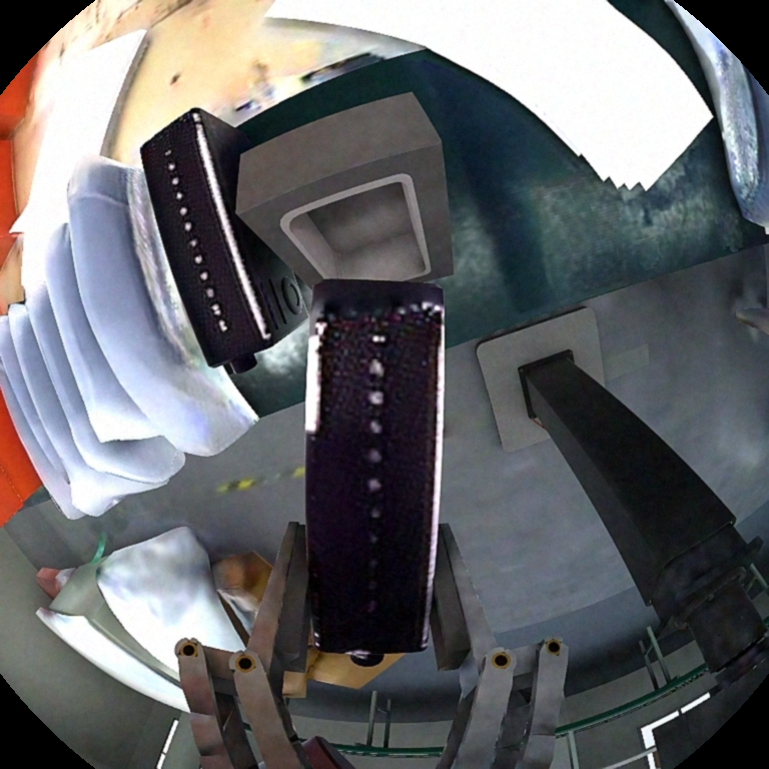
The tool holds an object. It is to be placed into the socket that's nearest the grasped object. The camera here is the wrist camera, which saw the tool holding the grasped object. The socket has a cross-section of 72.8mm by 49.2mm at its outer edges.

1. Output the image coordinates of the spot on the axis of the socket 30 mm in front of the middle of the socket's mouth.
(379, 303)

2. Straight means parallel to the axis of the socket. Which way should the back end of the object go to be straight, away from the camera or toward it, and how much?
Toward the camera, 9 degrees.

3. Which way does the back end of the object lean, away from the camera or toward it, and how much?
Away from the camera, 9 degrees.

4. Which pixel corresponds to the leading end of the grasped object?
(374, 306)

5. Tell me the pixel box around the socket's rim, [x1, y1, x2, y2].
[282, 179, 426, 295]

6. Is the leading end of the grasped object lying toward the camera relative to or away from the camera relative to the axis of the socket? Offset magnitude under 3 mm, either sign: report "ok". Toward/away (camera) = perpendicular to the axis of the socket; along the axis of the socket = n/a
Away

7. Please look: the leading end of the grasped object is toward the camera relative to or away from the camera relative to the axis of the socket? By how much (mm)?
Away, 9.1 mm

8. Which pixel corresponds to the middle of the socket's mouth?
(367, 248)

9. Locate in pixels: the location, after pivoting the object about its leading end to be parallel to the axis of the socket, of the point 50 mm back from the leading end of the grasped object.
(397, 414)

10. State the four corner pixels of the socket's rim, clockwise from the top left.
(282, 221), (405, 179), (426, 271), (343, 295)

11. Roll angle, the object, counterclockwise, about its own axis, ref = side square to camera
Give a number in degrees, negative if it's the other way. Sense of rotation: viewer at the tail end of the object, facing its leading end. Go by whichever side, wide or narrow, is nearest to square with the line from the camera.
-2

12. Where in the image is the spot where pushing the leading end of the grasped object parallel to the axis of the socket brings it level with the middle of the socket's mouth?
(364, 260)

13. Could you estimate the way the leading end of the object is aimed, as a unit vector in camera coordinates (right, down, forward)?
[0.03, -1.00, 0.06]

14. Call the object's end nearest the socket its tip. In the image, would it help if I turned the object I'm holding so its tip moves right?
No

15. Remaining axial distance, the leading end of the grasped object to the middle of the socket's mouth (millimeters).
26.4 mm

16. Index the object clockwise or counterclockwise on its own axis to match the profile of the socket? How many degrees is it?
Counterclockwise, 16 deg

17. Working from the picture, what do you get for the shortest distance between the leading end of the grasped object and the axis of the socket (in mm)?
9.5 mm
